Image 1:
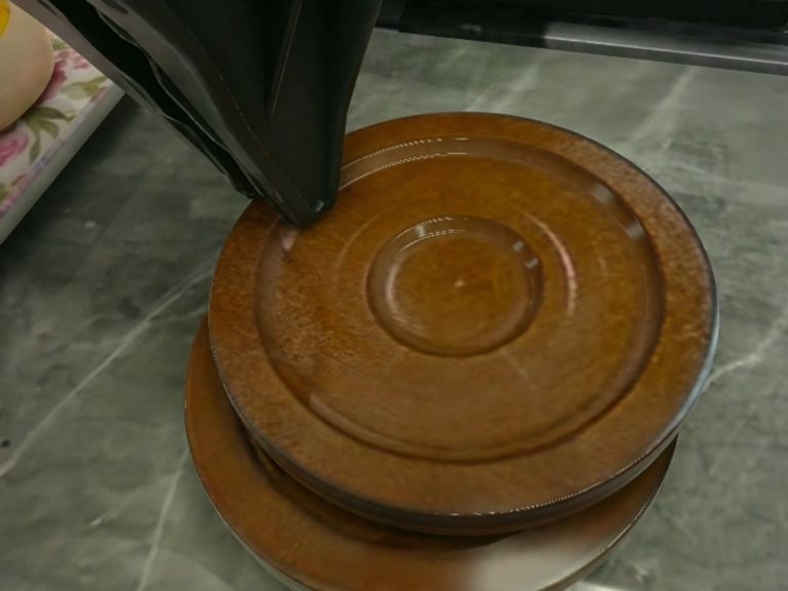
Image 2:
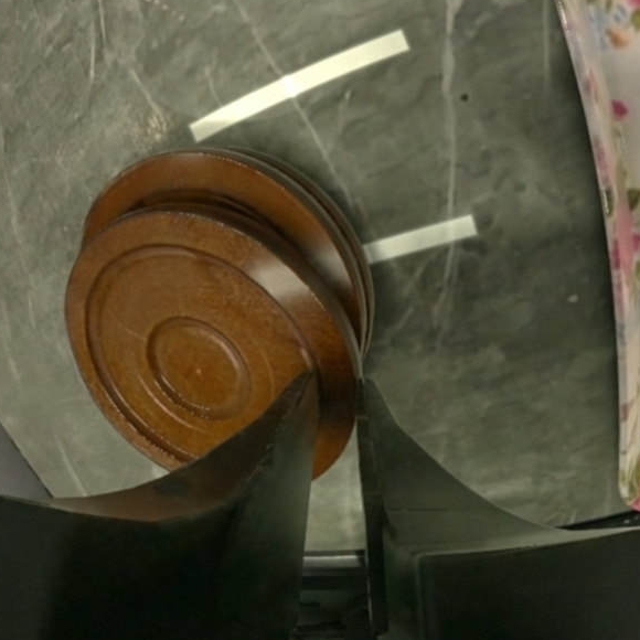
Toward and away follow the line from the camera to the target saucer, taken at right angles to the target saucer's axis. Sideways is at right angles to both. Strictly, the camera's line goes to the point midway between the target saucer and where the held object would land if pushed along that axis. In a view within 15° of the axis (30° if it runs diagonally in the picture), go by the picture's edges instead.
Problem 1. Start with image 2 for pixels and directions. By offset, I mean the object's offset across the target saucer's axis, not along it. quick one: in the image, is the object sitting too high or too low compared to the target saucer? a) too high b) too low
b
